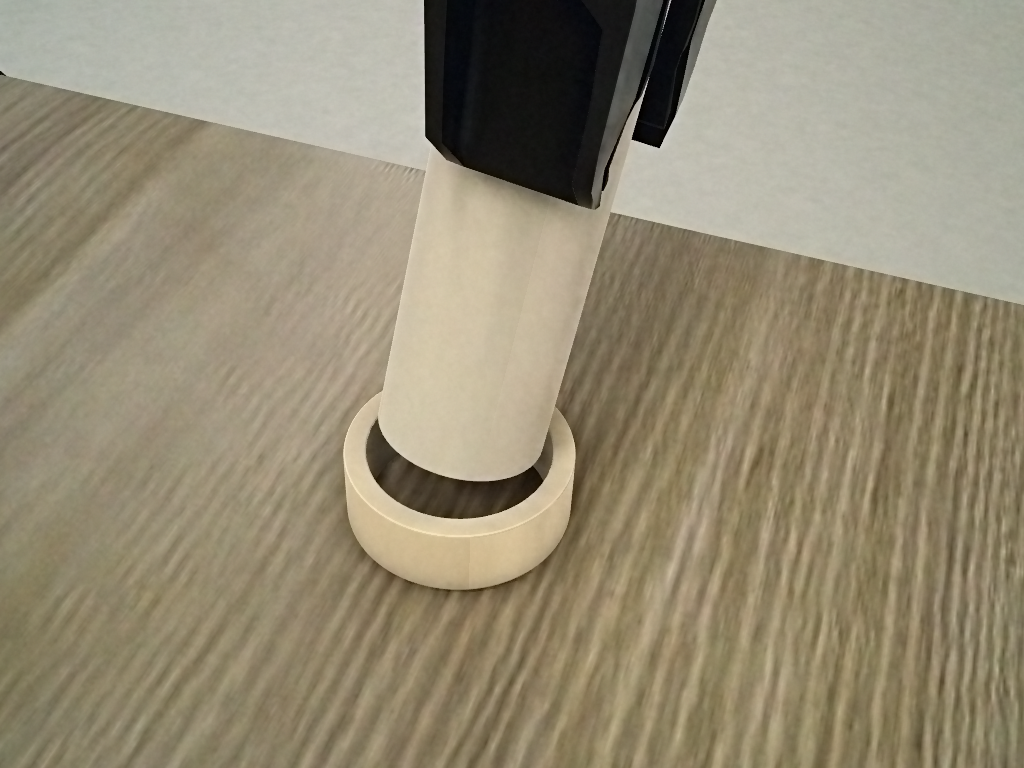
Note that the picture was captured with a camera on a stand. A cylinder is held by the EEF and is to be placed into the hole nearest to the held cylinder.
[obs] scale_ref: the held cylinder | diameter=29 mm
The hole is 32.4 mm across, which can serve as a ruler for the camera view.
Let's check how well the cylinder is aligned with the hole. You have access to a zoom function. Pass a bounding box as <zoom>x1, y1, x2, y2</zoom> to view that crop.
<zoom>260, 90, 710, 540</zoom>
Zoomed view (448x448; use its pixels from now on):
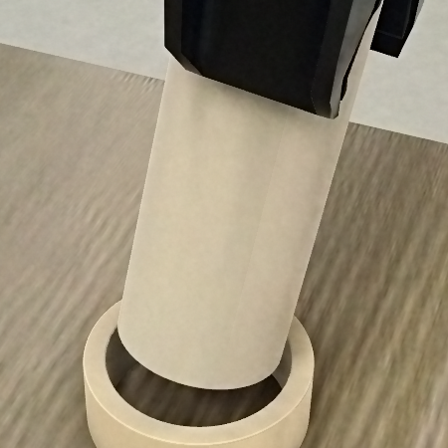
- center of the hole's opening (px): (199, 354)
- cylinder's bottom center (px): (200, 337)
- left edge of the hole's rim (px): (105, 354)
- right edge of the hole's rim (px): (292, 355)
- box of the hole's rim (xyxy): [106, 291, 291, 425]
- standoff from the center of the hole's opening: 4 mm
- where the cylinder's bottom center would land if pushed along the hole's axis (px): (199, 354)
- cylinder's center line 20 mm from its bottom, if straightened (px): (200, 251)
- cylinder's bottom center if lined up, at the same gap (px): (199, 337)

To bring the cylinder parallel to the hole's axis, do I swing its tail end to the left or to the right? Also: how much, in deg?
10.6° left

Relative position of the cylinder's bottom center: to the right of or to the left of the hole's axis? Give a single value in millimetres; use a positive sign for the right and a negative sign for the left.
0

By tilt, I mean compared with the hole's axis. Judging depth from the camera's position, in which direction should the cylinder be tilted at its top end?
Toward the camera's position

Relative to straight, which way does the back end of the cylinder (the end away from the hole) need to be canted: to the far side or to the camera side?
Camera side
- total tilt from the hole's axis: 14.4°
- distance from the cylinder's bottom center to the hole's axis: 0 mm
